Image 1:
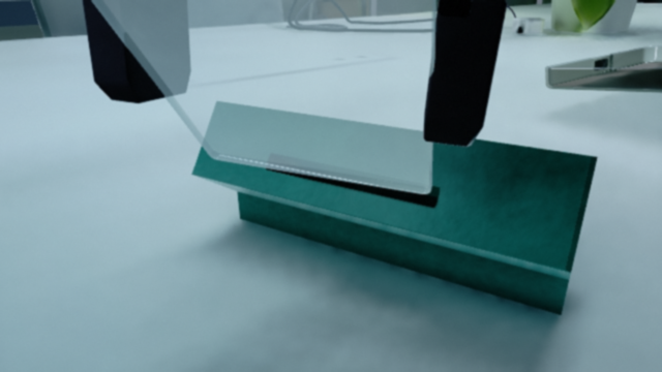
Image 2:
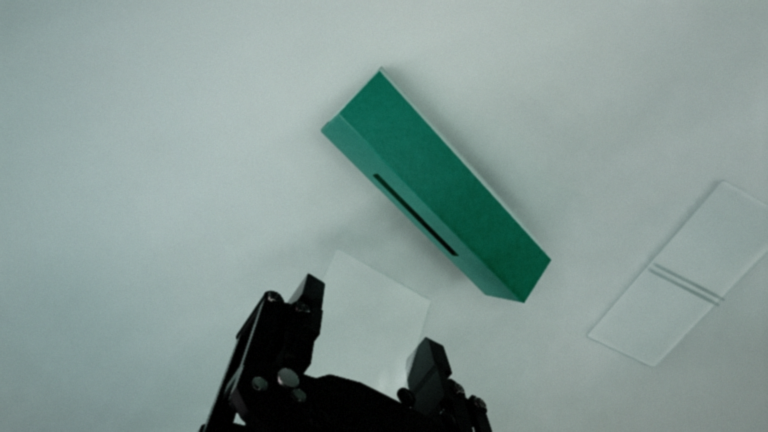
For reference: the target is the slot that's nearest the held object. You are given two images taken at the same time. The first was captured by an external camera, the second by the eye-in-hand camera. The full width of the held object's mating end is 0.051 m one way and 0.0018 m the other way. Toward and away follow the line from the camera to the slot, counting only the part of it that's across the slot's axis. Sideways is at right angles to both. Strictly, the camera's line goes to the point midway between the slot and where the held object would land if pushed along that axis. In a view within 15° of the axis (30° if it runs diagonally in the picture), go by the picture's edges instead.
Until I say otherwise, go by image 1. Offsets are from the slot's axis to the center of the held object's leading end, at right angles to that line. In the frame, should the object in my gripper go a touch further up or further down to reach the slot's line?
up
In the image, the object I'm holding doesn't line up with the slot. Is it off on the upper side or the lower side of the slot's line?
lower
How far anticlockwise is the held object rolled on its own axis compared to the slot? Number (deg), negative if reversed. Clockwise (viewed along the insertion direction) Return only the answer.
7
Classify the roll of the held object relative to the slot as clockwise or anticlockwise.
anticlockwise
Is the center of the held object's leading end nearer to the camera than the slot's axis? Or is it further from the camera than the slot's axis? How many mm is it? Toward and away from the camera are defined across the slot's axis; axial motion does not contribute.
nearer, 8.3 mm
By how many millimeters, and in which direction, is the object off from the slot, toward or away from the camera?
8.3 mm toward the camera
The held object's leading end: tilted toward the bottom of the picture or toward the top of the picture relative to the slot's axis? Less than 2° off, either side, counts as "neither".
down
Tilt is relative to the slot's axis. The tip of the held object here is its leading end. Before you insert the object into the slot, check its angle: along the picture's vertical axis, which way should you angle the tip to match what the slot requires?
Up
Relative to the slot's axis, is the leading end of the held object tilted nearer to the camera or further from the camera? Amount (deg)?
further, 5°
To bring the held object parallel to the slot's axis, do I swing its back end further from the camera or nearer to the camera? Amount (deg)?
further, 5°
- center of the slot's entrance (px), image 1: (344, 177)
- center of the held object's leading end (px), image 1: (314, 173)
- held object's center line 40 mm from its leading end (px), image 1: (257, 36)
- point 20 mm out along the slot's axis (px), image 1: (310, 156)
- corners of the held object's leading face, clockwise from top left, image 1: (214, 153), (432, 188), (430, 196), (212, 160)
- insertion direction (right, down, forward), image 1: [0.43, 0.24, 0.87]
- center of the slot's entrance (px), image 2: (416, 216)
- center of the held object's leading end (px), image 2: (386, 274)
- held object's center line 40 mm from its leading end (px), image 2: (352, 361)
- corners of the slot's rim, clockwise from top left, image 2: (372, 175), (377, 173), (459, 256), (453, 255)
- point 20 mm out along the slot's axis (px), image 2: (390, 250)
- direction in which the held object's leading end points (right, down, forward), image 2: [0.33, -0.79, 0.51]
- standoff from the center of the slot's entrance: 28.0 mm
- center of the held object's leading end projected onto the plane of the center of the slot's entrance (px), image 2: (422, 227)
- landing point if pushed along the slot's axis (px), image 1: (362, 200)
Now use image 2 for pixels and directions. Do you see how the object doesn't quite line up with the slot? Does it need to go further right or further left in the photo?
It needs to go further left.
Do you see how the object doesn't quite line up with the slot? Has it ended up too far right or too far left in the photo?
It's ended up too far right.
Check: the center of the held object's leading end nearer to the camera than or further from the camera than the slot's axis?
further
